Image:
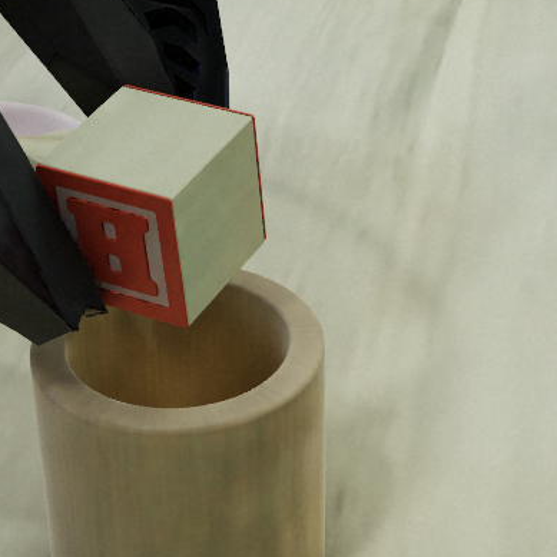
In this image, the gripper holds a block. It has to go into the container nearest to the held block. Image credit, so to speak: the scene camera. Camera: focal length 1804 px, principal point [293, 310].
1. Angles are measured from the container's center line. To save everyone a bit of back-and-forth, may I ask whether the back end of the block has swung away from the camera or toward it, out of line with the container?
Toward
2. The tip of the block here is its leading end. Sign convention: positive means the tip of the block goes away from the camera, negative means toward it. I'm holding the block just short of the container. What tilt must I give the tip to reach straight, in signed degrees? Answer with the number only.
-4
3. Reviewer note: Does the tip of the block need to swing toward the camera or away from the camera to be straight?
The tip needs to swing 4° toward the camera.
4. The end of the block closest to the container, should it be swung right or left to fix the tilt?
It should be swung left.
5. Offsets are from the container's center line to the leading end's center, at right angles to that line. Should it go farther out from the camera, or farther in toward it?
Farther in toward the camera, 1 mm.
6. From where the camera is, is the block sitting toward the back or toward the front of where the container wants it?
back
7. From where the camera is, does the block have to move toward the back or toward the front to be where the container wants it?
front
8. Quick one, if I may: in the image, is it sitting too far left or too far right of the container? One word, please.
left
